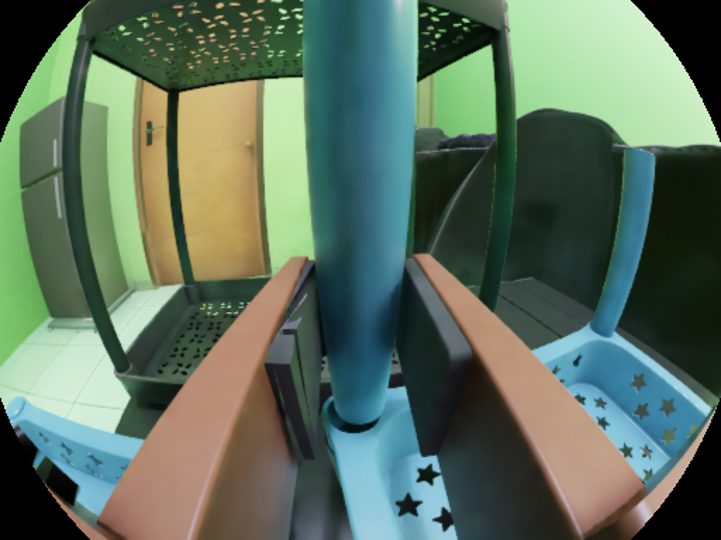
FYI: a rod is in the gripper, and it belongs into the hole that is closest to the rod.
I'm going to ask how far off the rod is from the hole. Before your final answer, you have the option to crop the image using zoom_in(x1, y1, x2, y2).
zoom_in(240, 230, 480, 470)
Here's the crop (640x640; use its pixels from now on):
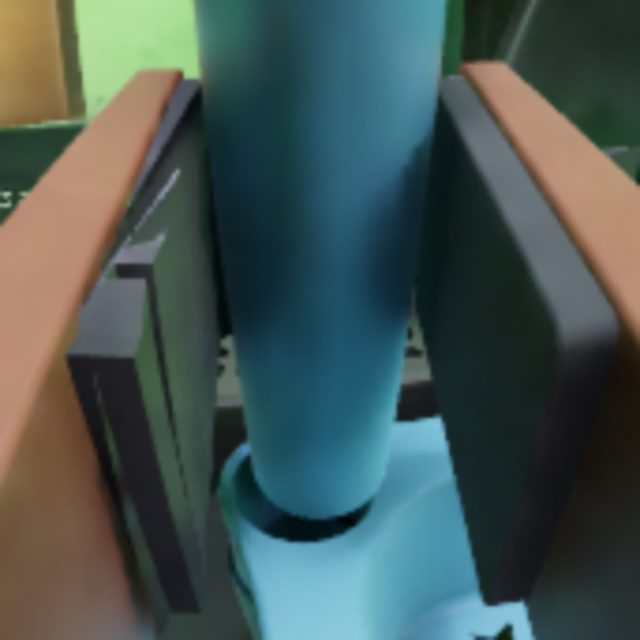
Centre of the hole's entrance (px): (303, 484)
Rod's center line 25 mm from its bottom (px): (319, 344)
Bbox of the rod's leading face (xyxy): [253, 414, 385, 522]
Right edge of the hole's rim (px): (375, 483)
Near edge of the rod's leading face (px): (320, 522)
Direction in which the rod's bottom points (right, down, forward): [0.00, 0.88, 0.48]
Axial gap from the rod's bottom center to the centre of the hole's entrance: 0.004 m
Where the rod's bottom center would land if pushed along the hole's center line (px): (319, 482)
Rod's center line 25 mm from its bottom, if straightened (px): (320, 323)
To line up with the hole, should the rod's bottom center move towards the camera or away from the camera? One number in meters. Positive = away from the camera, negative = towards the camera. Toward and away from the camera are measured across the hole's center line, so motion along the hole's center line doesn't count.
0.000
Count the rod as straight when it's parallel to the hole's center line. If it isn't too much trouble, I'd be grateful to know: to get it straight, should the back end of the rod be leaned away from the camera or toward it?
Away
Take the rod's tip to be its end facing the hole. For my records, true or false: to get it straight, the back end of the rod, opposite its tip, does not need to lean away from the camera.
False
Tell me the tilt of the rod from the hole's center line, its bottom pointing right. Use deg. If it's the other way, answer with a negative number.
0
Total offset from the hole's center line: 0.002 m
